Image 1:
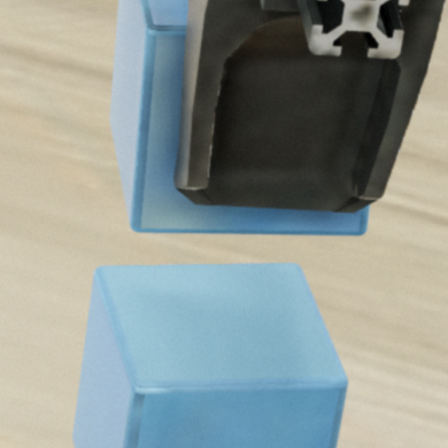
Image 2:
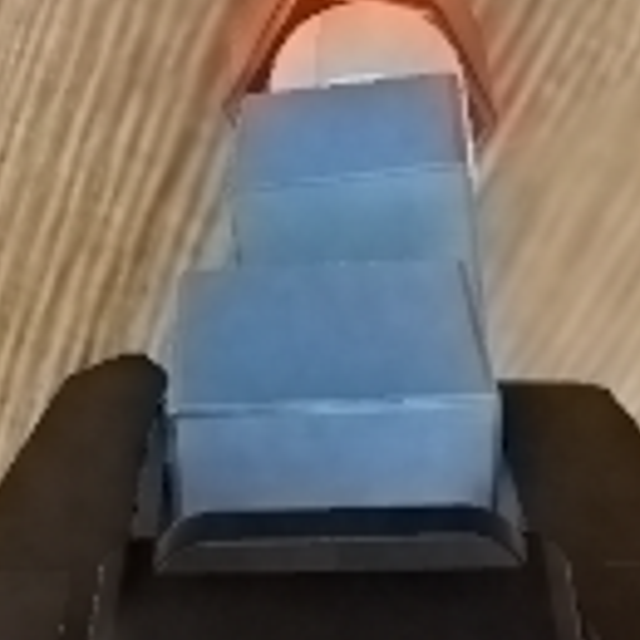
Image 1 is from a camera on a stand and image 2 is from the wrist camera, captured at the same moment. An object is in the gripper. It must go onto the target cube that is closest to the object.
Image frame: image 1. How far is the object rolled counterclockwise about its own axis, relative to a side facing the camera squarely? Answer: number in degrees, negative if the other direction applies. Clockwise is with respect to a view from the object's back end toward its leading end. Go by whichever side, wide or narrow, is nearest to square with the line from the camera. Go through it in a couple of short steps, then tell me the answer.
Across its leading end, its midline runs from x=118, y=176 to x=351, y=180
Square to the camera, that would run from x=117, y=166 to x=352, y=189
So it's rolled about 9° counterclockwise
So: 9
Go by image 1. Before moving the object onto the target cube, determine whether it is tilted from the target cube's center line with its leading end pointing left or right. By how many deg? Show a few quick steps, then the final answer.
Leading end at x=235, y=178
10 mm back along its center line: x=241, y=109
If it were straight, that would be at x=245, y=112
The difference has a component of 3.8 px left
At about 7.88 px/mm, that's 3.8 / 7.88 = 0.5 mm
Its back end leans asin(0.5 / 10) = 3° that way, so its leading end points right
So: Right, 3°
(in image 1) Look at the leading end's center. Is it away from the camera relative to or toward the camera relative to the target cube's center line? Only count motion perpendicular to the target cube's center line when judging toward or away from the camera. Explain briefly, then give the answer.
Image 1: leading end at x=235, y=178, target cube at x=220, y=320
Image 2: leading end at x=327, y=388, target cube at x=361, y=288
Let g be the gap along the axis, d the offset away from image 1's camera, and s the offset to the right in image 1
s ≈ -0.9 mm
In image 1 it looks 18.4 mm out along the axis: 0.83 g + 0.56 d = 18.4
In image 2 it looks -3.6 mm across the axis (right is positive): 0.98 d - 0.18 s = -3.6
Solving: g = 24.8 mm, d = -3.8 mm
So: Toward
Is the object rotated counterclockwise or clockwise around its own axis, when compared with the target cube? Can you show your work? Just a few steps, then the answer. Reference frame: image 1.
Across its leading end, its midline runs from x=118, y=176 to x=351, y=180
Matched to the target cube, that would run from x=120, y=182 to x=348, y=173
So it's rolled about 7° clockwise
So: Clockwise
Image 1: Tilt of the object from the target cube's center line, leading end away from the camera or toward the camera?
Toward
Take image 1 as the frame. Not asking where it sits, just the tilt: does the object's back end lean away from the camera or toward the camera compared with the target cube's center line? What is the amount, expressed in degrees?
Away, 3°
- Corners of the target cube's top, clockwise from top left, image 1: x=91, y=262, x=301, y=258, x=353, y=381, x=133, y=387
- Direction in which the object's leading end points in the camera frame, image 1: [-0.08, 0.86, 0.50]
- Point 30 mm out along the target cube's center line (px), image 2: x=361, y=428
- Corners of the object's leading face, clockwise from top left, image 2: x=177, y=264, x=470, y=254, x=465, y=502, x=194, y=513
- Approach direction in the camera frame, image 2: [0.01, -0.52, 0.86]
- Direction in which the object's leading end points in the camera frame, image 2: [-0.05, -0.48, 0.87]
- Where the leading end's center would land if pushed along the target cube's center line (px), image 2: x=331, y=276
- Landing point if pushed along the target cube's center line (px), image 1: x=211, y=335
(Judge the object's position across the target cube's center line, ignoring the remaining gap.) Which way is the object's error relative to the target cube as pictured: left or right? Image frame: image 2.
Left
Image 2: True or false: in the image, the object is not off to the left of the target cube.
False
